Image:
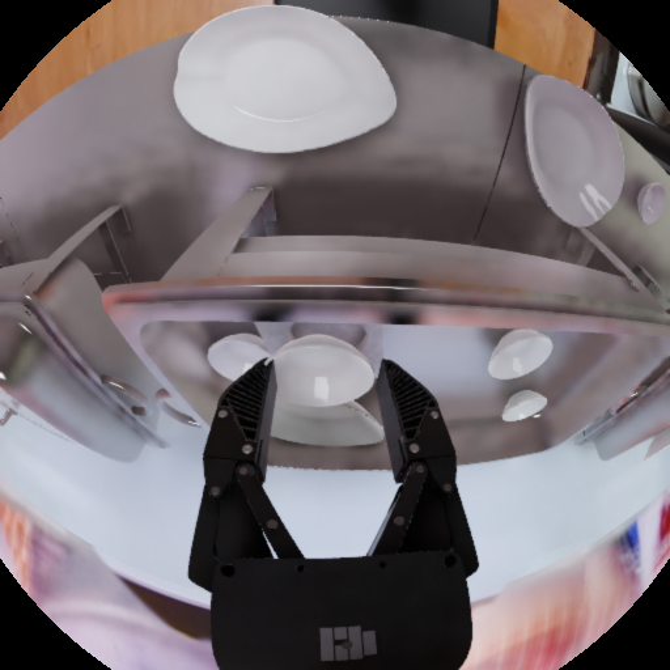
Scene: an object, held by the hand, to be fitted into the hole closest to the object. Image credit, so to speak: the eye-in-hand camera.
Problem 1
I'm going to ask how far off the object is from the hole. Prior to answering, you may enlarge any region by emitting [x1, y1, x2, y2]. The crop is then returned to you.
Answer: [240, 250, 440, 450]
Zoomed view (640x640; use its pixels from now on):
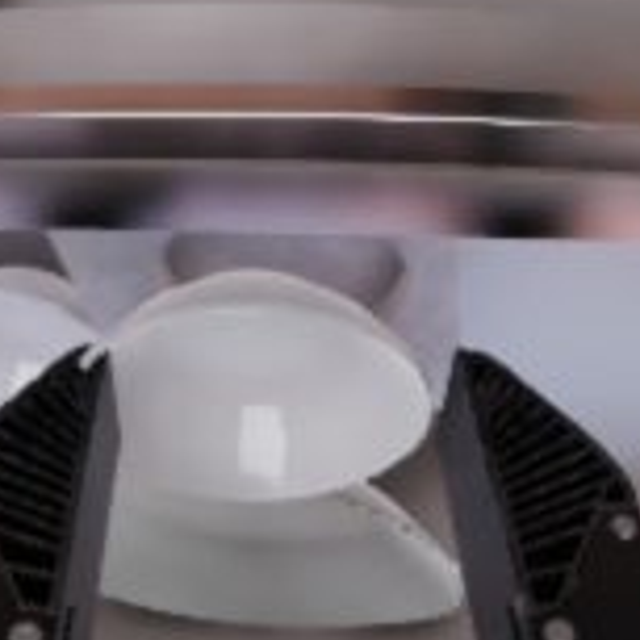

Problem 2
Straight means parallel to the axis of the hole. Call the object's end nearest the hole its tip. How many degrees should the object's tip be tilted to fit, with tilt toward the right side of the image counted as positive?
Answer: 3°

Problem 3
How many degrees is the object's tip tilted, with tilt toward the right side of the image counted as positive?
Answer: -3°

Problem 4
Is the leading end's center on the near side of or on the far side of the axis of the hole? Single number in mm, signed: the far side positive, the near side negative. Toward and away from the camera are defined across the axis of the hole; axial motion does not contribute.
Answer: -6

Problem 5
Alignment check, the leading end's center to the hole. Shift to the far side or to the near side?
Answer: far side

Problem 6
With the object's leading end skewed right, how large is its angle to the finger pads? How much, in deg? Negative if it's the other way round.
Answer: 0

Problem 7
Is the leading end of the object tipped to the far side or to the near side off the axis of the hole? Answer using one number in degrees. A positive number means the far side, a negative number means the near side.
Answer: 0

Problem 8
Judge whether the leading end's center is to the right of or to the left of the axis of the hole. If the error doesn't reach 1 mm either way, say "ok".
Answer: left

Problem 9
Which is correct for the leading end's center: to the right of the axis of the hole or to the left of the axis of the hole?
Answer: left

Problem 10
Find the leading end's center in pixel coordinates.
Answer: (252, 324)

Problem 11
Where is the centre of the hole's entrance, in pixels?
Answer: (281, 290)

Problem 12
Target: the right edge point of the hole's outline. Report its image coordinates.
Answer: (407, 299)

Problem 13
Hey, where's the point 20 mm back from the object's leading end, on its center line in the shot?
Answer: (251, 405)

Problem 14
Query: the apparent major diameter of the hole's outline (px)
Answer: 255 px

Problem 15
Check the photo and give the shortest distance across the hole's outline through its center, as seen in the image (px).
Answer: 163 px

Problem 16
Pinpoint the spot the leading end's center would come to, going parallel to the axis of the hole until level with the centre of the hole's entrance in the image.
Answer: (256, 272)

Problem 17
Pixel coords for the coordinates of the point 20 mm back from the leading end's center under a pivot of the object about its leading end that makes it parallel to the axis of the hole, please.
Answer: (245, 405)
